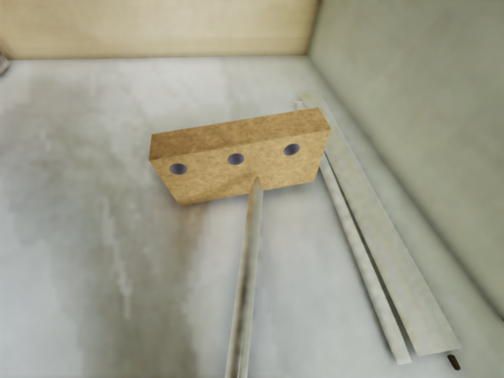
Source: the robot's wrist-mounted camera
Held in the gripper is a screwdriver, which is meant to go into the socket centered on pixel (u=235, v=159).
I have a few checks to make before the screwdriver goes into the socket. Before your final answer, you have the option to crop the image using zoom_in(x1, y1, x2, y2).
zoom_in(200, 130, 300, 230)
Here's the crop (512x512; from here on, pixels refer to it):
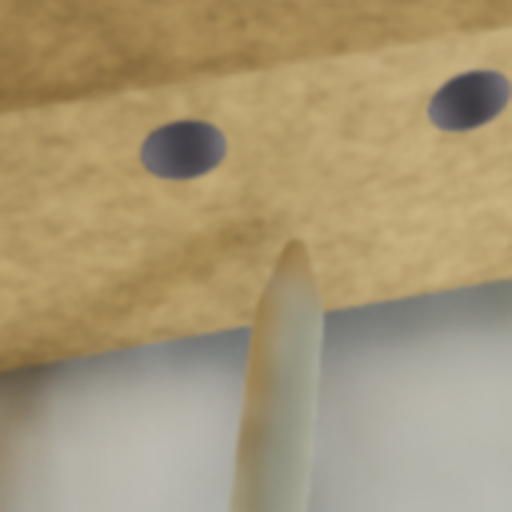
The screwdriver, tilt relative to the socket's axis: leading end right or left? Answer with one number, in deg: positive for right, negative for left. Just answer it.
16
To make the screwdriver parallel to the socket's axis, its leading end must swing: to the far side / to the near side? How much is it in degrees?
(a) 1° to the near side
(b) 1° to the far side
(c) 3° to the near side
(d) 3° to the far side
c
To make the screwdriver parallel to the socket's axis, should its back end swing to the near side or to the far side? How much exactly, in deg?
3° to the far side
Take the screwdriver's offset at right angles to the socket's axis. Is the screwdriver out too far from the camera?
Yes
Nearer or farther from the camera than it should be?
farther
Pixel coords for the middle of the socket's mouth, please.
[183, 151]
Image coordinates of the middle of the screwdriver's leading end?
[296, 245]
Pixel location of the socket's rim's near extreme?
[176, 123]
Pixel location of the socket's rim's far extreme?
[190, 176]
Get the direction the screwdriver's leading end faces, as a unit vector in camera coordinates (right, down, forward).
[0.10, -0.81, 0.58]
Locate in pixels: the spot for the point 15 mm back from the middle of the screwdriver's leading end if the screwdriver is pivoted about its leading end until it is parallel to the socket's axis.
[329, 378]
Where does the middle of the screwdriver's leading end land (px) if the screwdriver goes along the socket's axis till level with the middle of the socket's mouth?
[283, 192]
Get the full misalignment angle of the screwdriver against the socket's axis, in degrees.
16
